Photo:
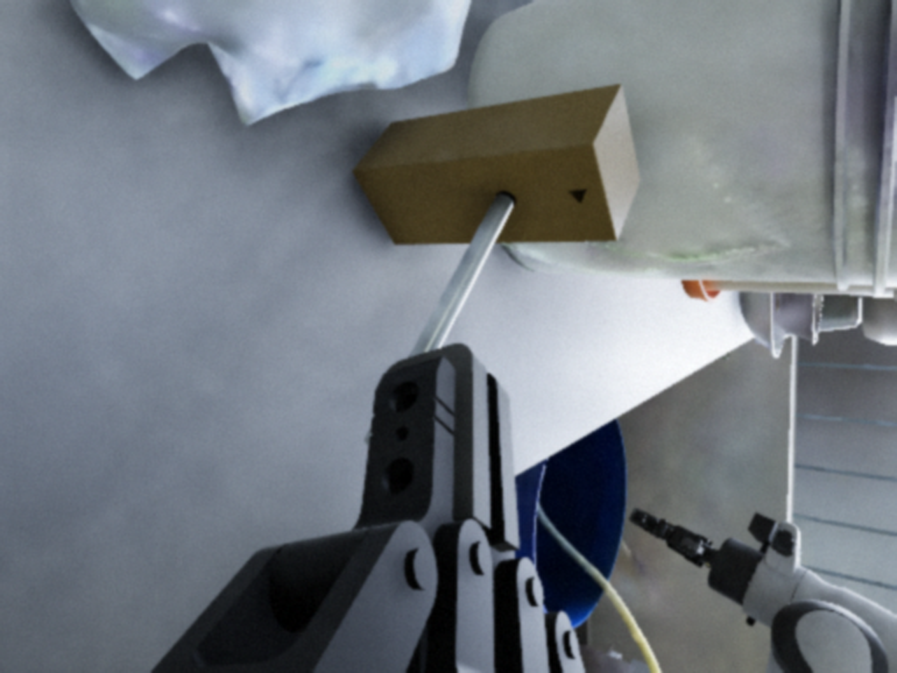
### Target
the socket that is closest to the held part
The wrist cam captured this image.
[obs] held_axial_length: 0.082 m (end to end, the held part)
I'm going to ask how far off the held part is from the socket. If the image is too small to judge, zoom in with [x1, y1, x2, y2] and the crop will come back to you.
[400, 130, 580, 310]
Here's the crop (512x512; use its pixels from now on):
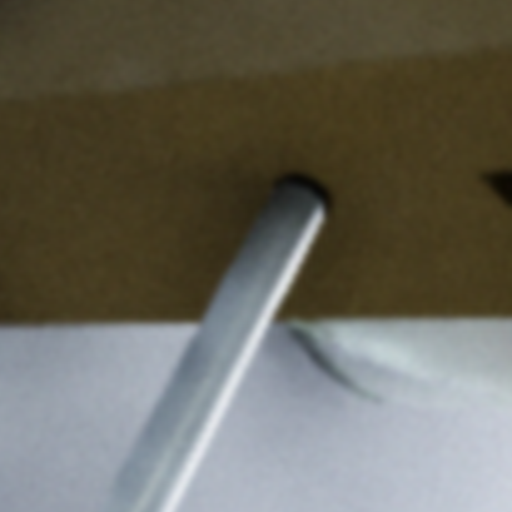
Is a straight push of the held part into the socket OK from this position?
Yes. It's lined up and straight, so guide it straight in.
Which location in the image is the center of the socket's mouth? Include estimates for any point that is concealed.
(301, 198)
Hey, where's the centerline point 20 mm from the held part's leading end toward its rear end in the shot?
(225, 339)
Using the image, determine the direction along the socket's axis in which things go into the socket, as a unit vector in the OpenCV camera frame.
[0.41, -0.76, 0.51]
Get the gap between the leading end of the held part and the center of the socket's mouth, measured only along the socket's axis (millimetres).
1
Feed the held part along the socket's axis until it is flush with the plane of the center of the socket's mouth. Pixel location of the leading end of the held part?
(299, 200)
